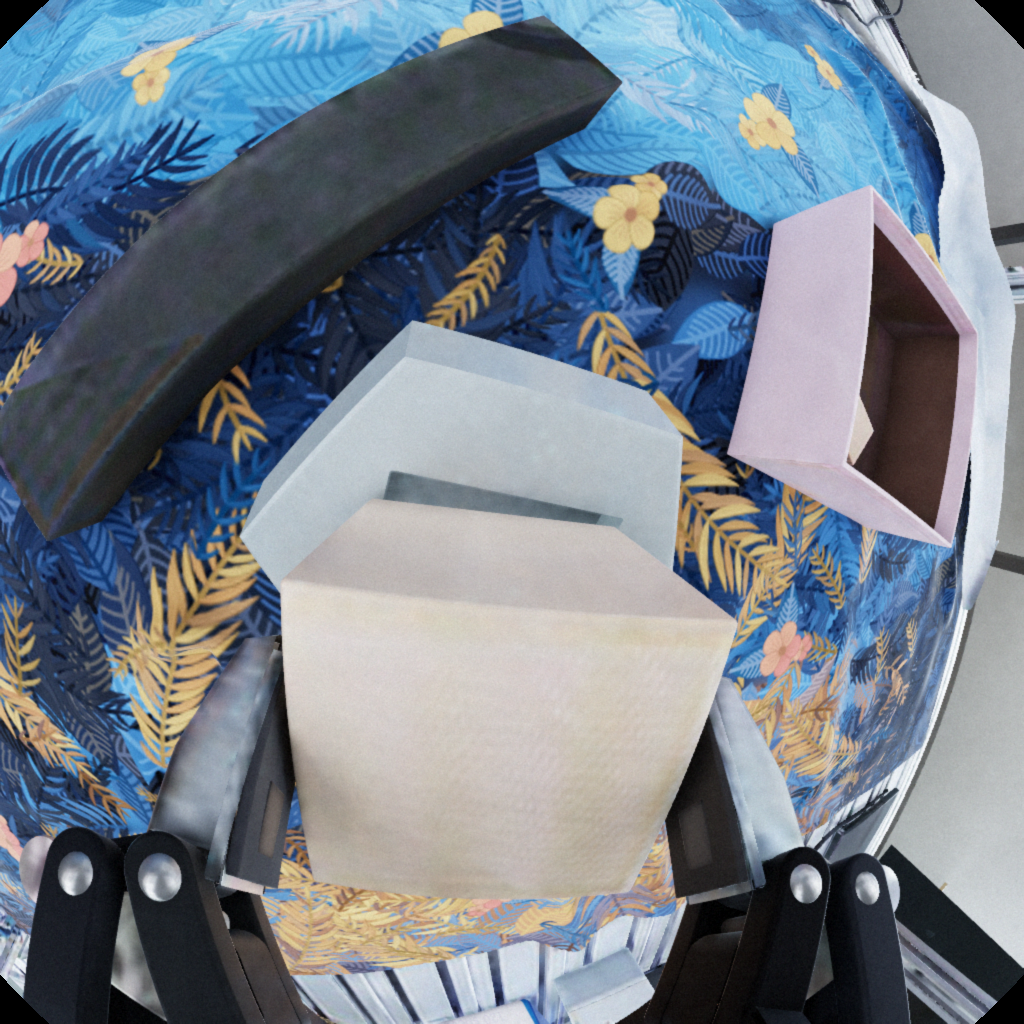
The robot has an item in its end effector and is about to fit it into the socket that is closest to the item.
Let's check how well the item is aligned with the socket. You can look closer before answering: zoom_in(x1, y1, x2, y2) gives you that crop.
zoom_in(210, 370, 820, 980)
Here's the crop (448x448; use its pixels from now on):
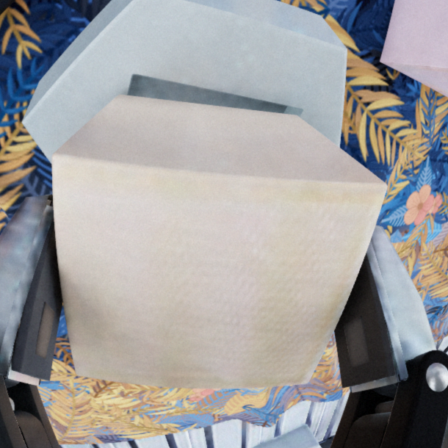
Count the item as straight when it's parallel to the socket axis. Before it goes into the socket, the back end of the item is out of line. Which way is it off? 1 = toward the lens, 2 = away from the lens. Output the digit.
1
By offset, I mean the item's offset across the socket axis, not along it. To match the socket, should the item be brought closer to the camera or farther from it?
Farther
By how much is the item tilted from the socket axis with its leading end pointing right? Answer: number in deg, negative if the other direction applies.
0
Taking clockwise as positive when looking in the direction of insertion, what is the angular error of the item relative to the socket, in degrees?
-9°
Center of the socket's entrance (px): (197,154)
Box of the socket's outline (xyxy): [107, 73, 304, 206]
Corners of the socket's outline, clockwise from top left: (132,73), (304,109), (240,206), (107,190)
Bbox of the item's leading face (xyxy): [111, 93, 297, 263]
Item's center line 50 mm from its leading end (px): (207,286)
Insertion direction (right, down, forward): [-0.13, -0.64, 0.76]
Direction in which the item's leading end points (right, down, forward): [-0.10, -0.19, 0.98]
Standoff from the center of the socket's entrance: 17.2 mm
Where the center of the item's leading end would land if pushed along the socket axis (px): (194,153)
